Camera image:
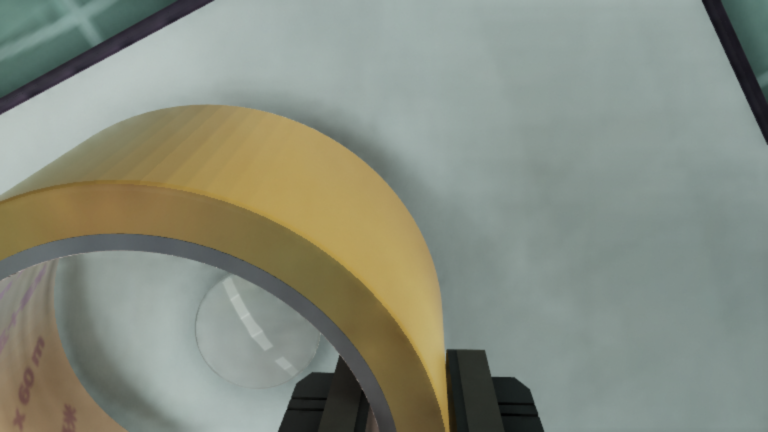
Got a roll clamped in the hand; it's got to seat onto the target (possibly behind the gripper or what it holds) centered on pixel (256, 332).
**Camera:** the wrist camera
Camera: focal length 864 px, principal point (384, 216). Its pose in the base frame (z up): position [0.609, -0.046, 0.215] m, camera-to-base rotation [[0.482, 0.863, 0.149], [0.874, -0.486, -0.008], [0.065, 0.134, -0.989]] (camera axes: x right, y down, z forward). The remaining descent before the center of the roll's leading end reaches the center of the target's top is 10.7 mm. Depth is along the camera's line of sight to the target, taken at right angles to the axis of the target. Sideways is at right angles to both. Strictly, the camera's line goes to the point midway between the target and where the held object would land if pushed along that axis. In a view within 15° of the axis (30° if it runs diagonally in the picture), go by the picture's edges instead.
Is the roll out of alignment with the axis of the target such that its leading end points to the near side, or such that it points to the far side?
near side
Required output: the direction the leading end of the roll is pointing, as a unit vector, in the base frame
[-0.12, 0.18, -0.98]
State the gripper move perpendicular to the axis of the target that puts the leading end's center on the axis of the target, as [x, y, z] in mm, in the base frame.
[8.2, 2.4, 0.0]
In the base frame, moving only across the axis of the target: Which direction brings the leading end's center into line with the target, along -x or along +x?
+x
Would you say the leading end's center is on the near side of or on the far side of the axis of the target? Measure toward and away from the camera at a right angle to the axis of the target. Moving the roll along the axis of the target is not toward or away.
near side
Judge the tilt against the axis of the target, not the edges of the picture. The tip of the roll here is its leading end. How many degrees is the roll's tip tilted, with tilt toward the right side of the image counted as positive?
1.5°
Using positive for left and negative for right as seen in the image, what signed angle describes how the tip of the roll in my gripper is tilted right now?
-1.5°
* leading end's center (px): (224, 318)
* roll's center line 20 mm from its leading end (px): (202, 362)
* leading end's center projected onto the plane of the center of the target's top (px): (229, 307)
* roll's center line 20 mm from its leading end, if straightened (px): (212, 344)
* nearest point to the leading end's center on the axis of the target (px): (252, 345)
